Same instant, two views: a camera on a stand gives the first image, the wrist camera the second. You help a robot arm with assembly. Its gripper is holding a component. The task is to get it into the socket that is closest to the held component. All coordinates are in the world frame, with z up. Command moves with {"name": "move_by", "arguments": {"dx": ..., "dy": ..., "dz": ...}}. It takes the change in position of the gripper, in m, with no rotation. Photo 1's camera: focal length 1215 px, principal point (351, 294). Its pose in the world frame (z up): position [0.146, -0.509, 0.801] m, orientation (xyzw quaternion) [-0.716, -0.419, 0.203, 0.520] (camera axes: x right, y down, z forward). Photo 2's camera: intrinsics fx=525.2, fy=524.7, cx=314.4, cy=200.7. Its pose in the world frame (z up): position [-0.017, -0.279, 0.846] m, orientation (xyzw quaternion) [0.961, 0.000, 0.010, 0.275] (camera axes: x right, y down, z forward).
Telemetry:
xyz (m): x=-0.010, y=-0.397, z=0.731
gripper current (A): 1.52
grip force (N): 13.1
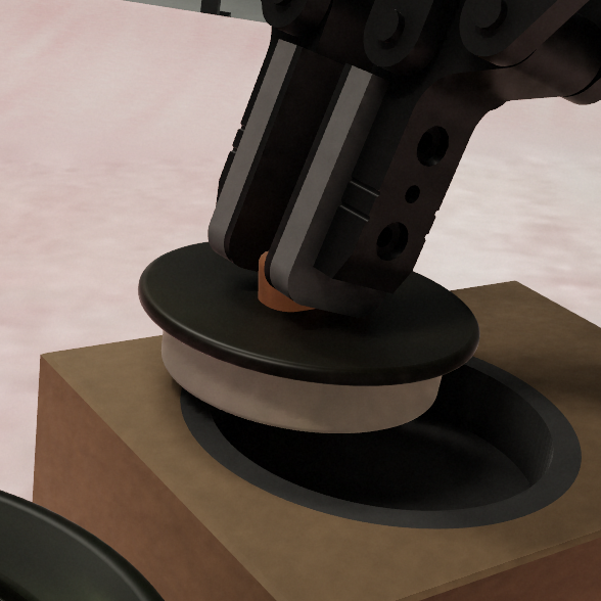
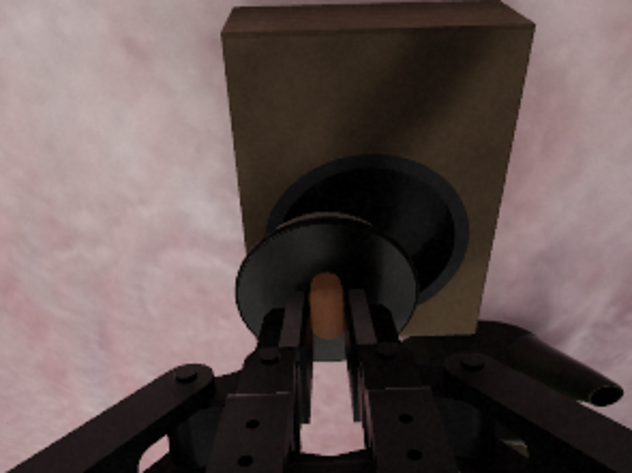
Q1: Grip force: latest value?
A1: 13.1 N
